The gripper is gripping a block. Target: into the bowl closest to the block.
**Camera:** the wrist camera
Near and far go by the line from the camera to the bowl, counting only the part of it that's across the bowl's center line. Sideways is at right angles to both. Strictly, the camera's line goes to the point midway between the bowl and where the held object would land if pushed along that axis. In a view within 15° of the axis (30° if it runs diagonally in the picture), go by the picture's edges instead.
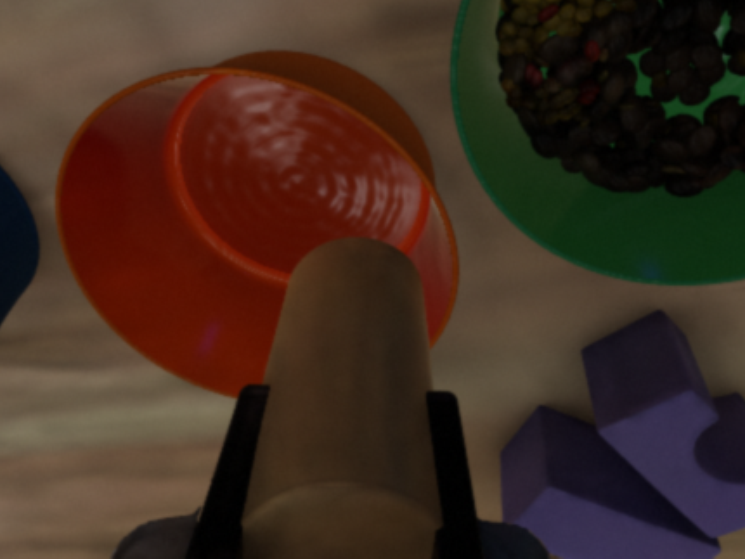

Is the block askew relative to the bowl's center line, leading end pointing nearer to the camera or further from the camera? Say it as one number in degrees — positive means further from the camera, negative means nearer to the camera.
9.6
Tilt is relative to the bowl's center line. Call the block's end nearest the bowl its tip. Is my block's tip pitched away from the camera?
Yes.
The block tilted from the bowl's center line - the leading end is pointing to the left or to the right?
left
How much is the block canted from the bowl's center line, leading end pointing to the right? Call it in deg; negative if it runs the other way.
-7.2
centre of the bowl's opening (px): [253, 261]
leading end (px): [355, 294]
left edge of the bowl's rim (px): [60, 188]
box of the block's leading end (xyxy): [287, 235, 422, 349]
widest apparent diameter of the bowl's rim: 405 px
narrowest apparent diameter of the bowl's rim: 305 px
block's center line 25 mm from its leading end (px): [354, 355]
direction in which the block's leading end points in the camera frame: [-0.08, -0.36, 0.93]
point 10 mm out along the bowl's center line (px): [241, 284]
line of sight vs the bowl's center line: 43.2°
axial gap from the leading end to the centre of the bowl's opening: 6.9 mm
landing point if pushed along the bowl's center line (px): [360, 278]
